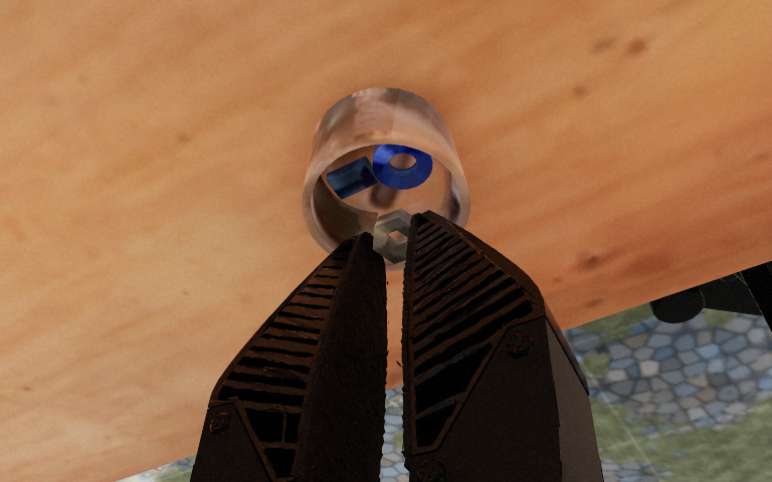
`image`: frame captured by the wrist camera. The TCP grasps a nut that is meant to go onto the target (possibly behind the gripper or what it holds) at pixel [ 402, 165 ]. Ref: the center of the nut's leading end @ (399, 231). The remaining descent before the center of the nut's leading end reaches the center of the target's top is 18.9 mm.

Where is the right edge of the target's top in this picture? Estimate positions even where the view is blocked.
(433, 166)
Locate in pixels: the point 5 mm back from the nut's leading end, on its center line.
(396, 241)
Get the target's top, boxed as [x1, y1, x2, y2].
[372, 140, 432, 189]
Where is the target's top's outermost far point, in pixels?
(402, 189)
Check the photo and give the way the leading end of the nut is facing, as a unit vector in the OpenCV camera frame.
[0.17, -0.48, 0.86]
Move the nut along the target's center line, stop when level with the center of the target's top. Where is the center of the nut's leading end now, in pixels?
(399, 185)
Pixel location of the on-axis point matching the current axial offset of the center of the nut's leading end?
(402, 211)
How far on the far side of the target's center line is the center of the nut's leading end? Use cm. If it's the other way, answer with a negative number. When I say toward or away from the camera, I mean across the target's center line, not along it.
0.64
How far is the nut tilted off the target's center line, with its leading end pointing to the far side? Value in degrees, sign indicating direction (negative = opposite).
14
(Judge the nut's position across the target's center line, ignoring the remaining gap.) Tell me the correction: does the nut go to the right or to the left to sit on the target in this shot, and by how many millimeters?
To the right, 0.7 millimeters
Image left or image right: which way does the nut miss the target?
Image left
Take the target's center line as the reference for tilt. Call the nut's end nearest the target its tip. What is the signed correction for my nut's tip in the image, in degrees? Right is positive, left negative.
-9°
